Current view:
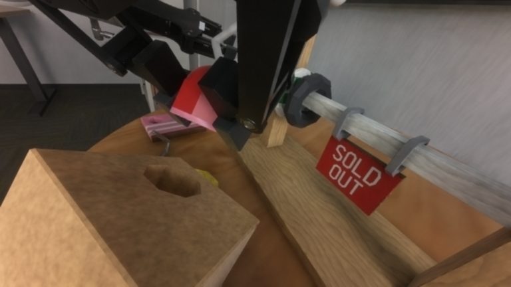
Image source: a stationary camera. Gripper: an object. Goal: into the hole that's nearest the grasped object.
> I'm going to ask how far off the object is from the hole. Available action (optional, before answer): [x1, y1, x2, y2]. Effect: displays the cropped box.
[50, 0, 300, 250]
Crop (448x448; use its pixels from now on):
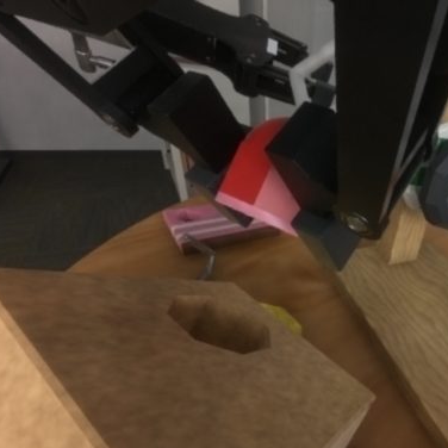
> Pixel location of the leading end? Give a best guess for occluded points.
(266, 223)
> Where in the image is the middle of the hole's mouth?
(224, 321)
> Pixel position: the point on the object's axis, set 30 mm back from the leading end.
(321, 102)
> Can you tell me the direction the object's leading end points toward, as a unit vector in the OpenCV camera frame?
[-0.41, 0.91, -0.02]
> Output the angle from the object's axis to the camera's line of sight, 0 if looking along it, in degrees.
89°
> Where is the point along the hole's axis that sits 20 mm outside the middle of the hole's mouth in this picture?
(266, 247)
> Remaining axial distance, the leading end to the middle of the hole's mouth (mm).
25.2 mm
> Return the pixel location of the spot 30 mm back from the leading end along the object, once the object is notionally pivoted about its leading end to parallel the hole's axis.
(333, 104)
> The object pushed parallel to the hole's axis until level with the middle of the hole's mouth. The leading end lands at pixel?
(212, 318)
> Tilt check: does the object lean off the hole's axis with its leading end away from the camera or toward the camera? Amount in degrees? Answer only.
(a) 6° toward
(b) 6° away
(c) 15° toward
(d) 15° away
a
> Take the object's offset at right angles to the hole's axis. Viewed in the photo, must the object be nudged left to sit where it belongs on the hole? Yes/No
No
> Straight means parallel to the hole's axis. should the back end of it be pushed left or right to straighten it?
right
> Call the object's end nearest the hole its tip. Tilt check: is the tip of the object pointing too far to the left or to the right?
right
